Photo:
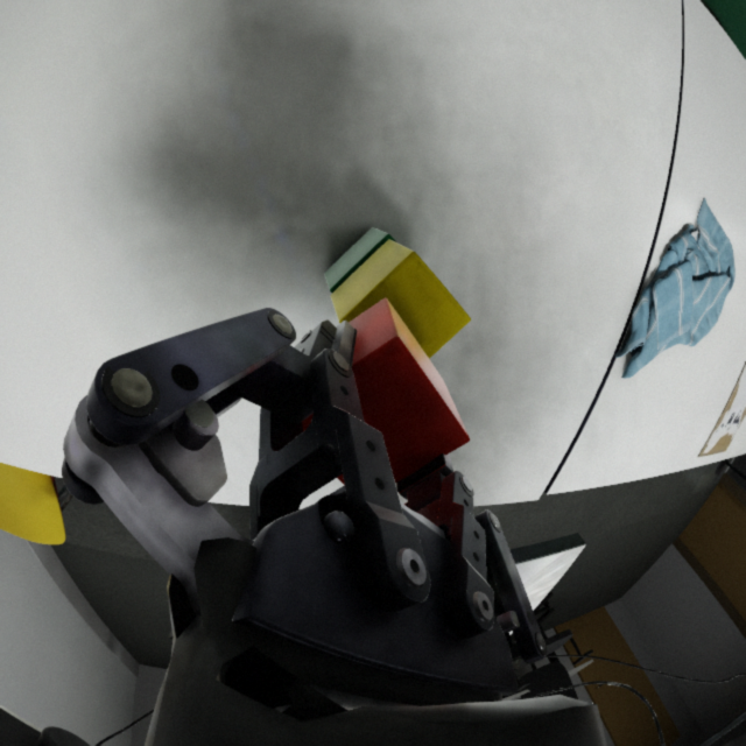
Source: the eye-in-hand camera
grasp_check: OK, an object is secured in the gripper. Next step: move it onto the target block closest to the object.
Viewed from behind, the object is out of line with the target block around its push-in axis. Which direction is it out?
Clockwise

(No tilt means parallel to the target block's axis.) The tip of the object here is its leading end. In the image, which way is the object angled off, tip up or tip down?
Tip down

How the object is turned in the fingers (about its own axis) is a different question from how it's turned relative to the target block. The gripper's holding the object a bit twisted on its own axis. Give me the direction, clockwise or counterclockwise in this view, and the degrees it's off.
Clockwise, 7.0°

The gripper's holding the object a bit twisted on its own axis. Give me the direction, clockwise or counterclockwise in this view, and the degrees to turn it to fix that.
Counterclockwise, 7.0°

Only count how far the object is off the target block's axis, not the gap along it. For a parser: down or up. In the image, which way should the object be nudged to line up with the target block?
up

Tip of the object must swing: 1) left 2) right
1

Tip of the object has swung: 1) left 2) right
2

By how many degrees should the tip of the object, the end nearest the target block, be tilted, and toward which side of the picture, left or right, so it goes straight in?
9.0° to the left

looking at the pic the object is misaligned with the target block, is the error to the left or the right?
to the left

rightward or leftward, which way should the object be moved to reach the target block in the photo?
rightward
